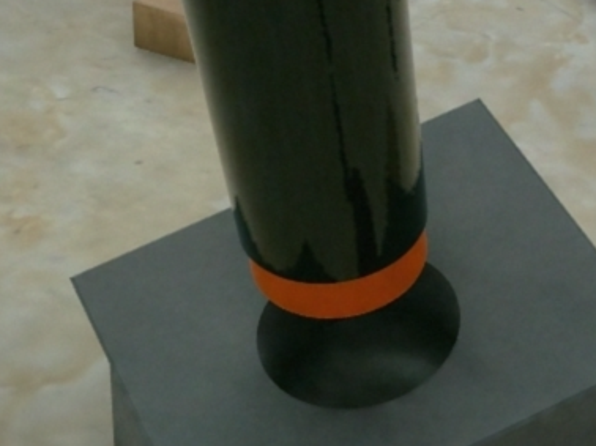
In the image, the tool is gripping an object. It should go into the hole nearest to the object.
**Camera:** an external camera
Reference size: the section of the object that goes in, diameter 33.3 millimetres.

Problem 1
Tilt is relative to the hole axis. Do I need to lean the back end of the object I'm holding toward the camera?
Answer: Yes.
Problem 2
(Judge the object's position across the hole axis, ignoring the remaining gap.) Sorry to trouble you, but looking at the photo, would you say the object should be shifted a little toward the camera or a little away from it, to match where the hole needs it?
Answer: toward
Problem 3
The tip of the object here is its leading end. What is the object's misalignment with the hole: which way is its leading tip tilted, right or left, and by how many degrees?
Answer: Left, 4 degrees
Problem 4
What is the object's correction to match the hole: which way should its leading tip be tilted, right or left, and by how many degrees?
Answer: Right, 4 degrees
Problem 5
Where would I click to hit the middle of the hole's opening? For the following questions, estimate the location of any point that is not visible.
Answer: [357, 325]
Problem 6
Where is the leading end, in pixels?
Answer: [339, 258]
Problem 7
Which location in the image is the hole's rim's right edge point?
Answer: [457, 298]
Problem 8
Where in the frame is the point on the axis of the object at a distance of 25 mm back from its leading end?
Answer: [321, 149]
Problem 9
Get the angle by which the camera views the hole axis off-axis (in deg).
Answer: 41
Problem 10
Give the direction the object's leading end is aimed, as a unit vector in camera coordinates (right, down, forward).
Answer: [0.07, 0.68, 0.73]
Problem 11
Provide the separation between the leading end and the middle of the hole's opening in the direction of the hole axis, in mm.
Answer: 12.1
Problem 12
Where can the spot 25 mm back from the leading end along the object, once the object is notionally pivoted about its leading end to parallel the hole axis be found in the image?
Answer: [312, 158]
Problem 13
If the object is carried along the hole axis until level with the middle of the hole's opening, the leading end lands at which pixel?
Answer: [351, 302]
